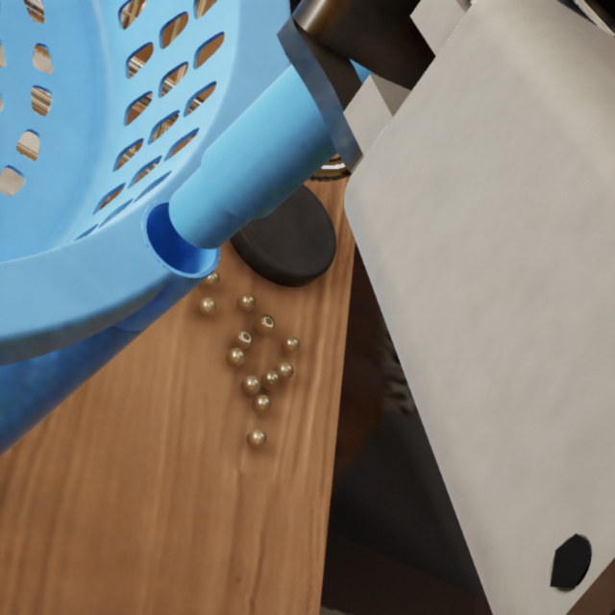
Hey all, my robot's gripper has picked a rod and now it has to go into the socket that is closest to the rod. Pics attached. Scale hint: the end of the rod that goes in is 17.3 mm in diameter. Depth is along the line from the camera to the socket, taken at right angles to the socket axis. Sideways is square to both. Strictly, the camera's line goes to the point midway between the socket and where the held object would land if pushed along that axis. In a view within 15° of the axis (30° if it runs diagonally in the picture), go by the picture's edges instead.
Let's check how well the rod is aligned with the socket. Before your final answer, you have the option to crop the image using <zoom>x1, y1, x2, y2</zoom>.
<zoom>40, 50, 310, 320</zoom>
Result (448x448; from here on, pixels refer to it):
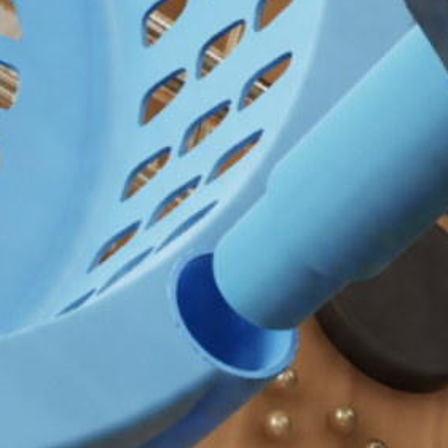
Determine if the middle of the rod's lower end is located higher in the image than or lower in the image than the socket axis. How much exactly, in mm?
1 mm higher
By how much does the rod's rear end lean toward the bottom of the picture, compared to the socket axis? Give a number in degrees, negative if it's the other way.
0
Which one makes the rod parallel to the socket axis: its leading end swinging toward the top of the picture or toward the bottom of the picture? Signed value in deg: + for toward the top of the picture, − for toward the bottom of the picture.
0
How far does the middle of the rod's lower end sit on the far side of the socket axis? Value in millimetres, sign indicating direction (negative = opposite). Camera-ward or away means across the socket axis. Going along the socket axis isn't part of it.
2
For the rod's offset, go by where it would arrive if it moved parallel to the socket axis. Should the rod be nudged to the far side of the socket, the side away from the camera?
No
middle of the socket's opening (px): (234,311)
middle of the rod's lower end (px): (261,281)
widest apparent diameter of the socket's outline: 132 px
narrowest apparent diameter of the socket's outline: 92 px
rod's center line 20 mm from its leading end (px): (335,211)
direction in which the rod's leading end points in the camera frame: [-0.57, 0.46, 0.68]
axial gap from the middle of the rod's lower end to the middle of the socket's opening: 6 mm
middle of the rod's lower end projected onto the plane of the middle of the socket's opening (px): (238,302)
